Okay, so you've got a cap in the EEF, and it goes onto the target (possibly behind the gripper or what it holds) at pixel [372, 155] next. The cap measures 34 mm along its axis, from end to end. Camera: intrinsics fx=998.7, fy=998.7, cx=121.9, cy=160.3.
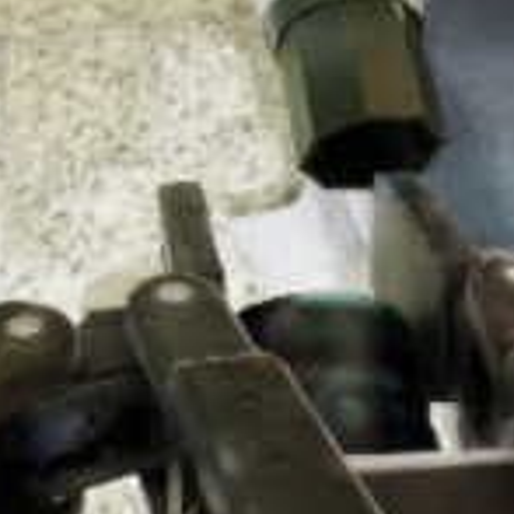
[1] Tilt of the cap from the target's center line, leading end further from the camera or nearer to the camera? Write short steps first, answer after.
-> If it were straight, the cap would be seen about 69° from end-on
It's seen about 61° from end-on
Its tail end leans 69 - 61 = 8° nearer to the camera, so its leading end points further from the camera
Answer: Further

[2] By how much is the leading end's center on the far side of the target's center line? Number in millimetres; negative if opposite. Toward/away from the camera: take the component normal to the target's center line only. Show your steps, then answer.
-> Leading end at (307, 345), target at (372, 155)
Gap along the axis ≈ 34.7 mm
Pushed straight on, it lands at (276, 155)
Its miss has a component of 18.0 px nearer to the camera
Scale that way ≈ 3.01 px/mm
Offset = 18.0 / 3.01 = 6.0 mm
Answer: -6.0

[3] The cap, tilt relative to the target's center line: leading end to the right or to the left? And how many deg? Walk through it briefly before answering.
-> Leading end at (307, 345)
10 mm back along its center line: (318, 405)
If it were straight, that would be at (318, 408)
The difference has a component of 1.3 px to the right
At about 6.87 px/mm, that's 1.3 / 6.87 = 0.2 mm
Its tail end leans asin(0.2 / 10) = 1° that way, so its leading end points to the left
Answer: 1 deg left

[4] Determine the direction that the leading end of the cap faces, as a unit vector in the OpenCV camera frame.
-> [-0.04, -0.76, 0.65]

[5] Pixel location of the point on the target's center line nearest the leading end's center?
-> (414, 343)
